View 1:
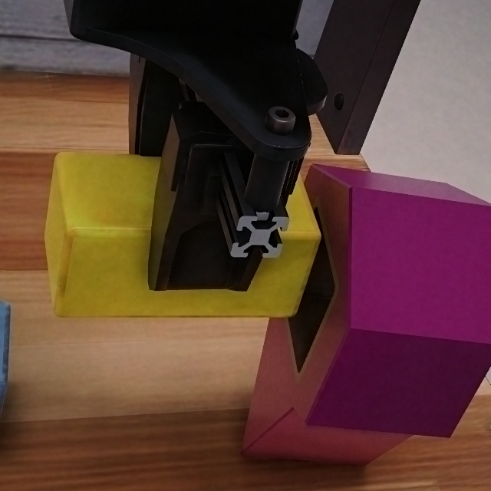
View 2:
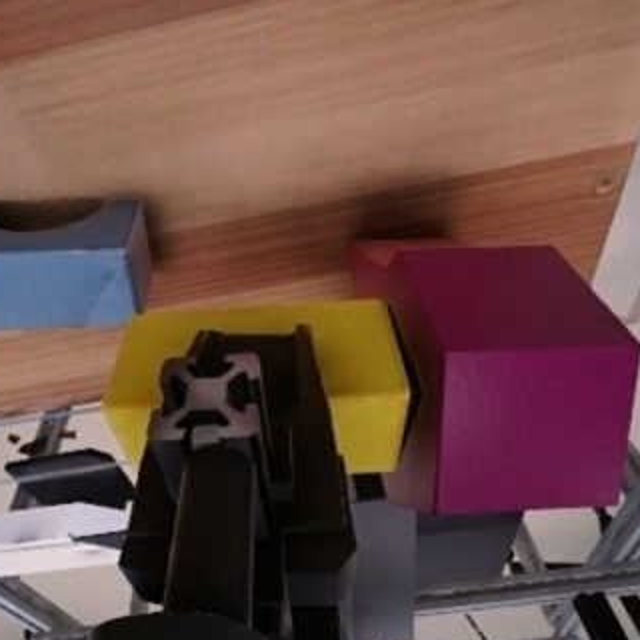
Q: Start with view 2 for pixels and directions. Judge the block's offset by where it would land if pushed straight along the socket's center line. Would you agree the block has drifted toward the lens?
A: Yes
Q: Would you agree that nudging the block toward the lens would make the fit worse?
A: Yes
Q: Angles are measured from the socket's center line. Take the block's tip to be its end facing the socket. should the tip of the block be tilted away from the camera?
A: yes
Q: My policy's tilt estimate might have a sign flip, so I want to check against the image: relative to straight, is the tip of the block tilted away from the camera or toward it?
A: The tip is tilted toward the camera.
